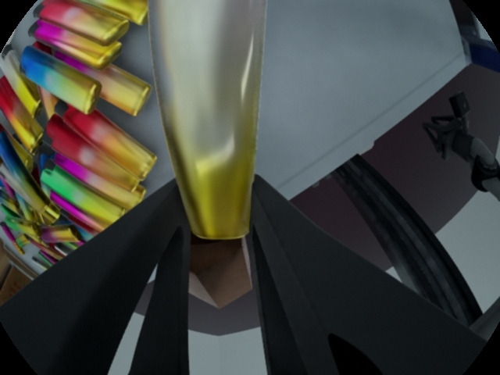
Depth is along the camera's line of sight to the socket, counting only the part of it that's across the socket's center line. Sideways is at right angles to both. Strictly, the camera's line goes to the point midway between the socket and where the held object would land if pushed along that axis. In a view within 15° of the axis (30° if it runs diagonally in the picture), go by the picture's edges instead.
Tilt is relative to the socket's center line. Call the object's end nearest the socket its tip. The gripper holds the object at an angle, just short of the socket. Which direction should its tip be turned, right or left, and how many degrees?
Right, 4 degrees
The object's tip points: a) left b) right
a
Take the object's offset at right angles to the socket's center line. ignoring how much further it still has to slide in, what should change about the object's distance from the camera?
make it farther
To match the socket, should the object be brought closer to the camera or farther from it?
Farther
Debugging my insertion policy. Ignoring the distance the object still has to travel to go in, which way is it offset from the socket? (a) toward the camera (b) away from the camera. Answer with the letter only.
a
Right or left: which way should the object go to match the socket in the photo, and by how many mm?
Left, 8.0 mm
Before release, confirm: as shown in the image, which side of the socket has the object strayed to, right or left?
Right
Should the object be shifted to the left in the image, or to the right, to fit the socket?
It should be shifted to the left.
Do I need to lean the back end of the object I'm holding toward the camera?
No.
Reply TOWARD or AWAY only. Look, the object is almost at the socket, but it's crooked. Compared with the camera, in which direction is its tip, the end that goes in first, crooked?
AWAY
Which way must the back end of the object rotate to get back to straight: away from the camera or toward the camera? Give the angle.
Away from the camera, 11°
